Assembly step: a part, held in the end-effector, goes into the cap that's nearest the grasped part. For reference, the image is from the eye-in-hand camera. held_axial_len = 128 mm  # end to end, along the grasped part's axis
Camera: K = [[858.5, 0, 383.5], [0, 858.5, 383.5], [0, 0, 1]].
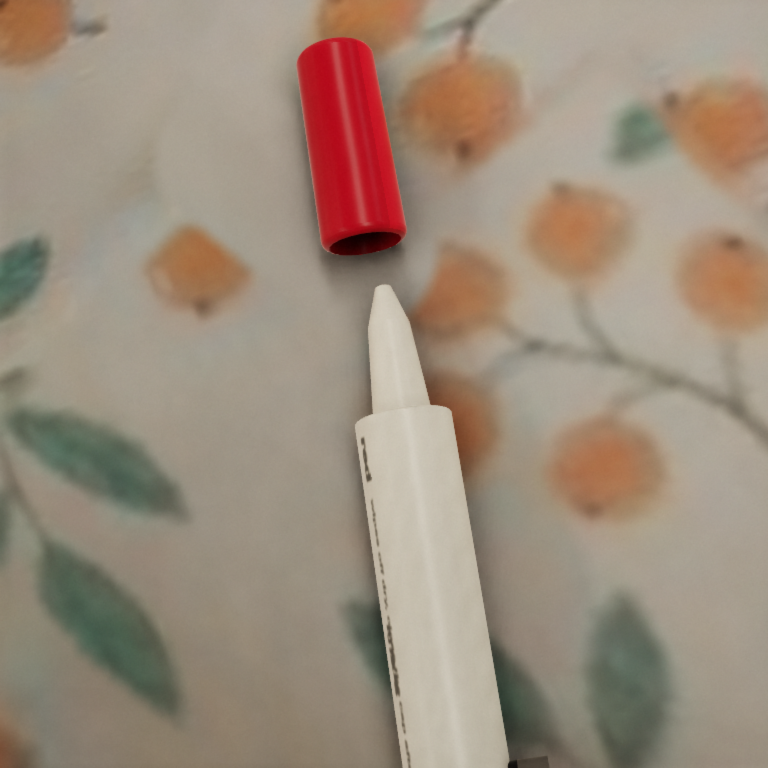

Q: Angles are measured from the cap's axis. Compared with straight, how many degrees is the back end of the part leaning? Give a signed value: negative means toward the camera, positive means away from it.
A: -8°
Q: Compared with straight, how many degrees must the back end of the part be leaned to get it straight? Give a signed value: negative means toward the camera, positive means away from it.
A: +8°
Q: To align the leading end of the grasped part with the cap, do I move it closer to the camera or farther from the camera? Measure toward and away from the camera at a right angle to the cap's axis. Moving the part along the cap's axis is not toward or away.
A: closer
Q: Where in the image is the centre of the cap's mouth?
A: [365, 243]
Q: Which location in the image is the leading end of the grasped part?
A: [382, 286]
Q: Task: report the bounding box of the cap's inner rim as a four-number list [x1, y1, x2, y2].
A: [329, 231, 401, 255]
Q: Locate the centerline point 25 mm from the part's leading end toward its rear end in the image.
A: [402, 412]
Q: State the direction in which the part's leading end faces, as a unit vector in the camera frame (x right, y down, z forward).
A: [-0.14, -0.95, 0.26]
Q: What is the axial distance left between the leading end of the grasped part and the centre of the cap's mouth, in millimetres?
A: 7.7
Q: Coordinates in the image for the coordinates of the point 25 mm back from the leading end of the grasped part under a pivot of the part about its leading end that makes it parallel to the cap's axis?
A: [404, 415]
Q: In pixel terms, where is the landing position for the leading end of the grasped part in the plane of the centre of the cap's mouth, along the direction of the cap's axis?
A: [376, 248]
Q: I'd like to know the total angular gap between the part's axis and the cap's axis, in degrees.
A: 8
